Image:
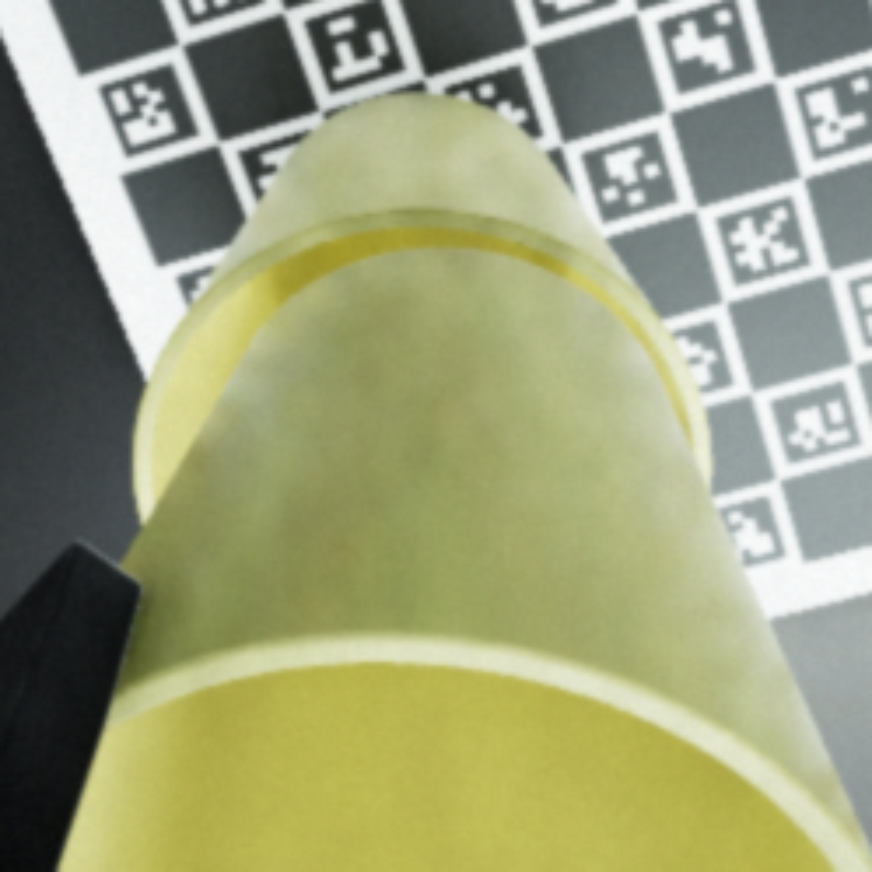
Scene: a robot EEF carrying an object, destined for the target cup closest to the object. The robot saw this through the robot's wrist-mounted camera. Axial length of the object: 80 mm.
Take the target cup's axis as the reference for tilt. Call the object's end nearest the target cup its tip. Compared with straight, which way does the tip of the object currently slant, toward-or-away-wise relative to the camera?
Toward the camera
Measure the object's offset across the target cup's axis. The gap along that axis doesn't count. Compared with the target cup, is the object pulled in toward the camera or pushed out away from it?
Pulled in
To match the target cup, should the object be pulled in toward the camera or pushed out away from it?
Pushed out
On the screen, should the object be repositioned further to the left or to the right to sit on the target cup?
It should be repositioned further to the left.
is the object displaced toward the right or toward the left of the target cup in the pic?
toward the right
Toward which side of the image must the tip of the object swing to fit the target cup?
Left
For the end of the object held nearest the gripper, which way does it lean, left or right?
left
